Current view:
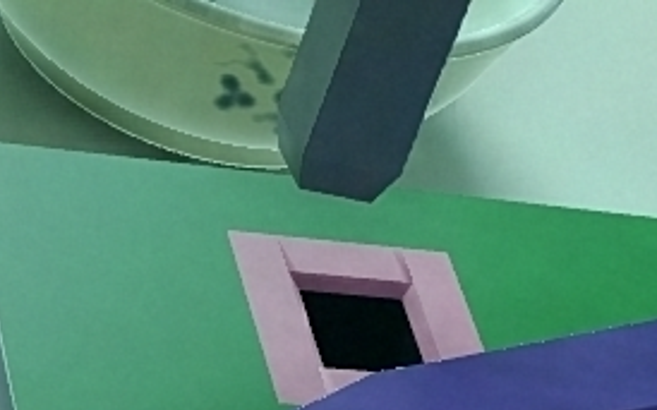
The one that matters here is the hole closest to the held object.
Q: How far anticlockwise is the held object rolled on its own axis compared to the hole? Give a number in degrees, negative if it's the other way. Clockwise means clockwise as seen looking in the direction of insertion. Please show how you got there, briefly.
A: Across its leading end, its midline runs from (283,169) to (365,186)
Matched to the hole, that would run from (283,169) to (365,185)
So it's rolled about 2° clockwise
Answer: -2
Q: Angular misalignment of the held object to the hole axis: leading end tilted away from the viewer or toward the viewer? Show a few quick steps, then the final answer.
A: Leading end at (324,177)
10 mm back along its center line: (360,83)
If it were straight, that would be at (358,93)
The difference has a component of 12.4 px away from the viewer
At about 6.02 px/mm, that's 12.4 / 6.02 = 2.1 mm
Its back end leans asin(2.1 / 10) = 12° that way, so its leading end points toward the viewer
Answer: toward
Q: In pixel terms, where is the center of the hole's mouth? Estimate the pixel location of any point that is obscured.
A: (367,323)
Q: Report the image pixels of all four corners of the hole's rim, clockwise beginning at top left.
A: (294,275), (409,285), (441,373), (322,364)
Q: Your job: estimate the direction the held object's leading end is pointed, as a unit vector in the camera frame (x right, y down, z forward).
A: [-0.37, 0.78, 0.50]
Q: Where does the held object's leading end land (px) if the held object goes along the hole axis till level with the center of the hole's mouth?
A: (281,286)
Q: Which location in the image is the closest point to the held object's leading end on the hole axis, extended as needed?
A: (414,217)
